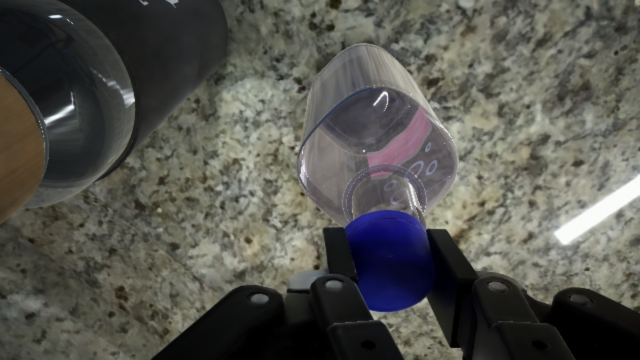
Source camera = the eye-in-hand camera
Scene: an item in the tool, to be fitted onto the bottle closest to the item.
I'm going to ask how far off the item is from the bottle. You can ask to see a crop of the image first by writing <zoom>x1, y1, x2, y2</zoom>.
<zoom>310, 150, 450, 290</zoom>
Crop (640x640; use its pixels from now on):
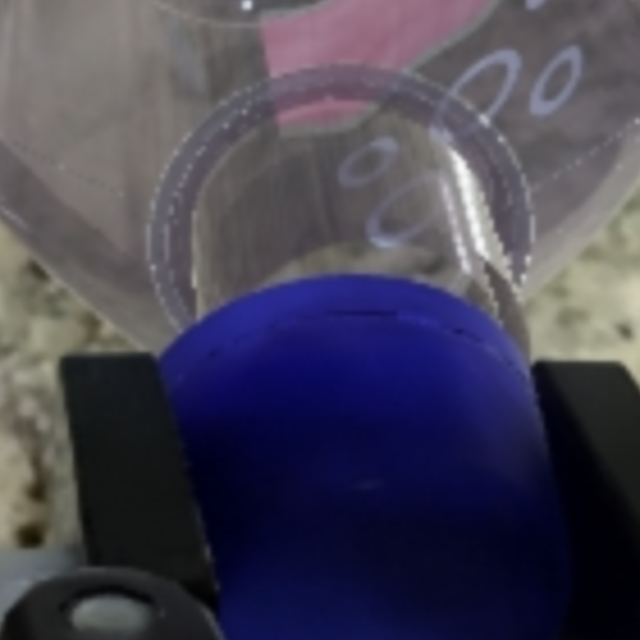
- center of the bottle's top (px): (365, 365)
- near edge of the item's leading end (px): (302, 275)
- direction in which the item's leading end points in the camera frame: [-0.03, -0.63, 0.77]
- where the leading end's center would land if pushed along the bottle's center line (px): (323, 378)
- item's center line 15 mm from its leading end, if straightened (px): (351, 535)
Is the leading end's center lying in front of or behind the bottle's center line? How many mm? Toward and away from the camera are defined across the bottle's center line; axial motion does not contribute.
behind, 0.4 mm
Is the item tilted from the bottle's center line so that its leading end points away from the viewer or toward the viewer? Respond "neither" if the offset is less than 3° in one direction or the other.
toward
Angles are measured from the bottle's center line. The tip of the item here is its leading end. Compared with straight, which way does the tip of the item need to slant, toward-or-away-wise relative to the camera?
Away from the camera
